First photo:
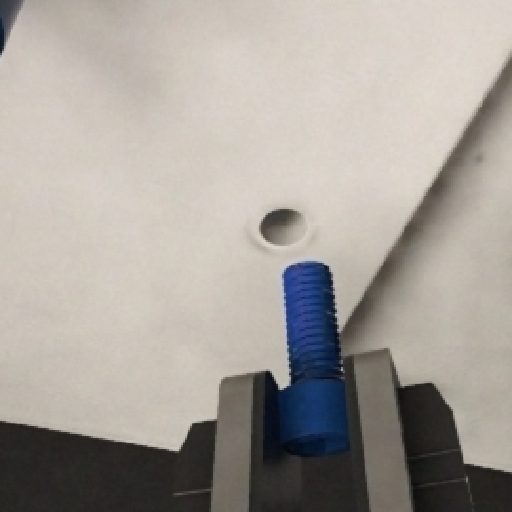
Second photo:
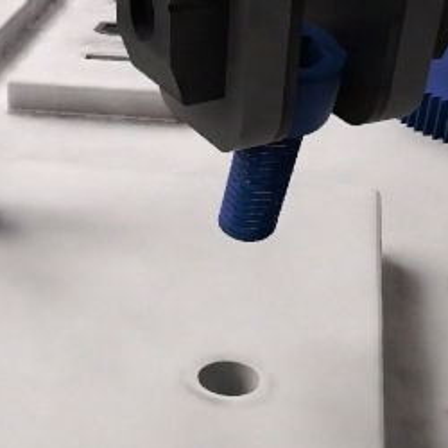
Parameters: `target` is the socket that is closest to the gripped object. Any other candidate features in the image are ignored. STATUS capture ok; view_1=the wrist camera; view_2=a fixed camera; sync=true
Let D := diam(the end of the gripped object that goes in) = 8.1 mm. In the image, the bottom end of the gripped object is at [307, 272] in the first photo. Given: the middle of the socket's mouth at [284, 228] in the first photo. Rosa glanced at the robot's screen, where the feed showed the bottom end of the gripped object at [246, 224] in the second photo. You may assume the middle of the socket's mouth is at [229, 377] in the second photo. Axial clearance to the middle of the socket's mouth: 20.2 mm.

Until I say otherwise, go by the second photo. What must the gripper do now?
Swing the gripped object's back end 7 degrees left and 17 degrees away from the camera, pivoting on its leading end. Move the gripped object 8.9 mm towards the camera. Then push it straight in.
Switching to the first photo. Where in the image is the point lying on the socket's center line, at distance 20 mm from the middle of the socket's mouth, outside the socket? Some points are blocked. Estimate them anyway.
[288, 307]
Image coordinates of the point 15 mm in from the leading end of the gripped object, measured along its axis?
[315, 360]
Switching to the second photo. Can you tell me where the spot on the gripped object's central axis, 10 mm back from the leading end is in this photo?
[261, 168]
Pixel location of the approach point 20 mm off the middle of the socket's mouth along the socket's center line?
[241, 253]
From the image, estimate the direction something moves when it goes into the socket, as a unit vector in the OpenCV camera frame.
[0.01, 0.80, 0.60]
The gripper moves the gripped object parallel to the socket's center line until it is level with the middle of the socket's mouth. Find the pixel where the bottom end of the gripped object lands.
[234, 345]
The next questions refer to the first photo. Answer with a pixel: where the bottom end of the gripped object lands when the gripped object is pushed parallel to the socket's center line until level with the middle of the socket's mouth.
[300, 193]
